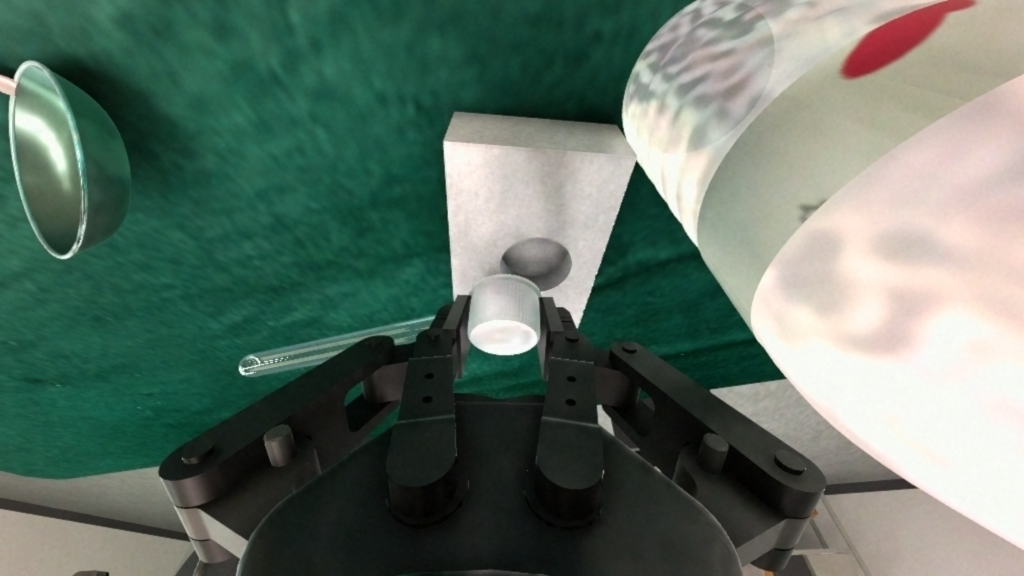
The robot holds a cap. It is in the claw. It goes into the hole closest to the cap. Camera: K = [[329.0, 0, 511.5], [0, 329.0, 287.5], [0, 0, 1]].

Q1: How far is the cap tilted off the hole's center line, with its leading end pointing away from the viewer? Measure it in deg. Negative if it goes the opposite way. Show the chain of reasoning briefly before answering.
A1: If it were straight, the cap would be seen about 46° from end-on
It's seen about 52° from end-on
Its tail end leans 52 - 46 = 6° away from the viewer, so its leading end points toward the viewer
Answer: -6

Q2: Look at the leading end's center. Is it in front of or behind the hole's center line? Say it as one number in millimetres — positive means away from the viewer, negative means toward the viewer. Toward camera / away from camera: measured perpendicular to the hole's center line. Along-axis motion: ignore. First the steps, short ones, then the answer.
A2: Leading end at (505, 298), hole at (535, 266)
Gap along the axis ≈ 16.2 mm
Pushed straight in, it lands at (505, 275)
Its miss has a component of 7.4 px away from the viewer
Scale that way ≈ 1.49 px/mm
Offset = 7.4 / 1.49 = 5.0 mm
Answer: +5.0

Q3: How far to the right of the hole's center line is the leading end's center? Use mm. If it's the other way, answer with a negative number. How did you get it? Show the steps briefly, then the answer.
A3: Leading end at (505, 298), hole at (535, 266)
Gap along the axis ≈ 16.2 mm
Pushed straight in, it lands at (505, 275)
Its miss has a component of 30.3 px to the left
Scale that way ≈ 1.99 px/mm
Offset = 30.3 / 1.99 = 15.2 mm
Answer: -15.2

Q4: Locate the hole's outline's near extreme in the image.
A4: (535, 237)

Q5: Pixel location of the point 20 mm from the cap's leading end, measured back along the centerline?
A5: (503, 334)

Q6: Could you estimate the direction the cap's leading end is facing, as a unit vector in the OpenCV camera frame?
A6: [0.02, -0.77, 0.64]

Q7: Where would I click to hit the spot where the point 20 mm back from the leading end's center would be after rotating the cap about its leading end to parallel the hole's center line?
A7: (504, 332)

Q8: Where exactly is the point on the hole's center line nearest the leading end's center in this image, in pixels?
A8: (537, 289)

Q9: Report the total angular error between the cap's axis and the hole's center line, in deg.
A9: 6 degrees
